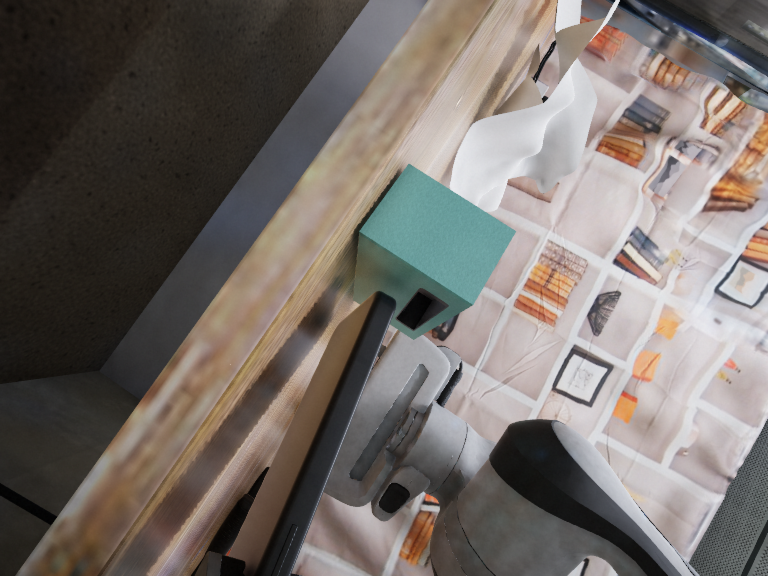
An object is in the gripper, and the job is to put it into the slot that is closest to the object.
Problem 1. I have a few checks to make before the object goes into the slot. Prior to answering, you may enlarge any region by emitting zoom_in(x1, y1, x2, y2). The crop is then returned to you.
zoom_in(50, 106, 520, 576)
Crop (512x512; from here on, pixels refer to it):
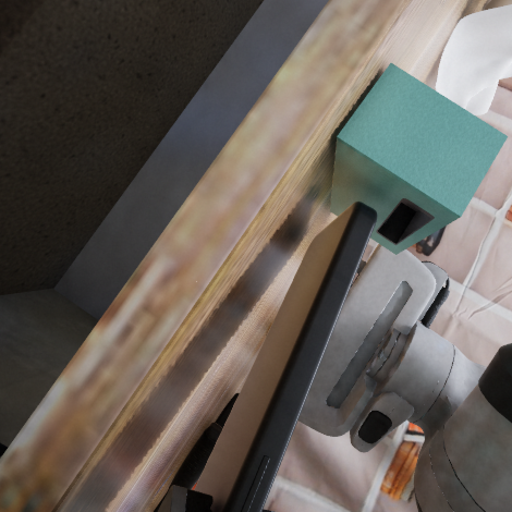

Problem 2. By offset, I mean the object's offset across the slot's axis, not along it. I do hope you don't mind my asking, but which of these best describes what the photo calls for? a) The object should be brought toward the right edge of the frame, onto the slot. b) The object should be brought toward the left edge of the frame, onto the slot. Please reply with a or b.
a

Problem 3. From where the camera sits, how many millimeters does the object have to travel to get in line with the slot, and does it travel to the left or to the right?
26.3 mm, to the right

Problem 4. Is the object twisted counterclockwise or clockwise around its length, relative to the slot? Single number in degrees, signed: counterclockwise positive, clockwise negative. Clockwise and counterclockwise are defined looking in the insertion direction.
-12

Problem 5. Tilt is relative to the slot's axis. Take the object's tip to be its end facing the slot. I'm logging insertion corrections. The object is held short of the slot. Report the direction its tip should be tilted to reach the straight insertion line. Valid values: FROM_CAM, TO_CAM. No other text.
TO_CAM
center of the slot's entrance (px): [399, 226]
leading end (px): [342, 223]
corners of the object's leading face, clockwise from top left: [315, 234], [358, 197], [379, 208], [331, 242]
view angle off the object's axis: 67°
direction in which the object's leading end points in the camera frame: [0.35, -0.82, 0.46]
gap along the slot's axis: 15.2 mm
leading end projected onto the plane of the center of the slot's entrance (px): [358, 200]
